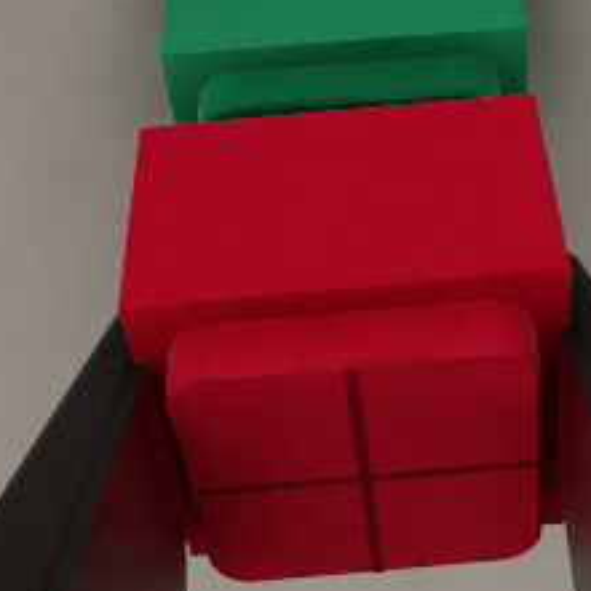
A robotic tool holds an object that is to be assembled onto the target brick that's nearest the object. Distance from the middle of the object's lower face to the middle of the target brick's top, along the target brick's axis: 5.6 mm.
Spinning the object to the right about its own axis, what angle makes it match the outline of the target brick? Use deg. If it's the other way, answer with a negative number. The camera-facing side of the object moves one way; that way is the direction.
1
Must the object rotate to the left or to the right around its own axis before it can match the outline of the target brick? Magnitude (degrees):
Right, 1 deg
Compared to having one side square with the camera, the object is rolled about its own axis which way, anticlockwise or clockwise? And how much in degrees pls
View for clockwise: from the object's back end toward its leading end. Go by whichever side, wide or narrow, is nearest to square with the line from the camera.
Anticlockwise, 3 deg
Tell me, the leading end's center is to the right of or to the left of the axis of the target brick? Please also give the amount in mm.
Left, 1 mm
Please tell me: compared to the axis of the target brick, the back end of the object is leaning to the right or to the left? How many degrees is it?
Right, 1 deg
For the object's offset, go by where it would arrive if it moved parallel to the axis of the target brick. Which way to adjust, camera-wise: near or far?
Far.
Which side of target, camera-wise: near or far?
Near.
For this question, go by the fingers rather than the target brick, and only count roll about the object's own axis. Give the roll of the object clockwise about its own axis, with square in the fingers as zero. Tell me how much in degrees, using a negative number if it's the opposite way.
0
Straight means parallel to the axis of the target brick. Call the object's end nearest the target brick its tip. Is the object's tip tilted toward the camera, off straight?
No.
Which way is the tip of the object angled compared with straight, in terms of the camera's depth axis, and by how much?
Away from the camera, 3°
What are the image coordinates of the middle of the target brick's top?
(358, 207)
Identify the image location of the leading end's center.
(353, 247)
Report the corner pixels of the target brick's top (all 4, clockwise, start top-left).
(189, 110), (506, 88), (505, 291), (231, 310)
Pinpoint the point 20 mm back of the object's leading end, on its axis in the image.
(363, 434)
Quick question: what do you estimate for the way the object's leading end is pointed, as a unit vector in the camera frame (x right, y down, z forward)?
[-0.06, -0.65, 0.76]
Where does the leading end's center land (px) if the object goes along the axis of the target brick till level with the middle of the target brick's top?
(352, 200)
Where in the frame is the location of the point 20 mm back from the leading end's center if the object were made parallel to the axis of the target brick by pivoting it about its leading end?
(361, 442)
